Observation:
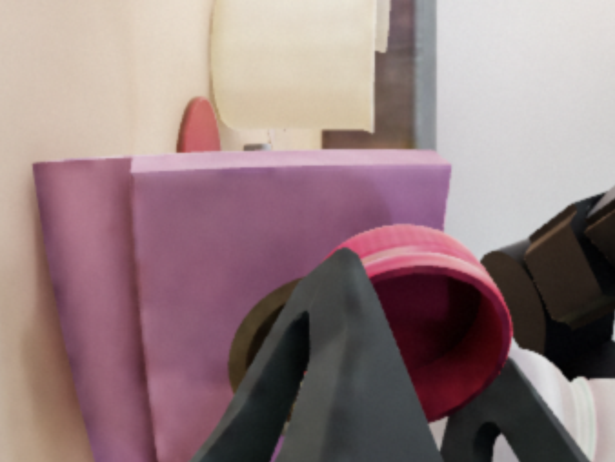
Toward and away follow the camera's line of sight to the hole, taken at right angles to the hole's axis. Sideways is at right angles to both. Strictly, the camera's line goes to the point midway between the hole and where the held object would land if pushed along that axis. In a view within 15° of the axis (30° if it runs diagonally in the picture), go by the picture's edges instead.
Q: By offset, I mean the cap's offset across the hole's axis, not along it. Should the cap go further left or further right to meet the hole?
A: left
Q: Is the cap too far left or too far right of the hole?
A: right
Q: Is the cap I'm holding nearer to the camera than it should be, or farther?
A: It's nearer than it should be.
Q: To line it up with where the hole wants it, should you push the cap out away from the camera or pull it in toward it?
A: Push out
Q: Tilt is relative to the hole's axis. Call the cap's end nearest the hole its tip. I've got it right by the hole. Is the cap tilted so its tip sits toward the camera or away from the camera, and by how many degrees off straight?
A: Tip toward the camera, 5°
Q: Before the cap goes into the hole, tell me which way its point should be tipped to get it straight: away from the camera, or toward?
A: Away
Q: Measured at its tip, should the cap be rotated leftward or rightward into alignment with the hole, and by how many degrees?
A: Leftward, 9°
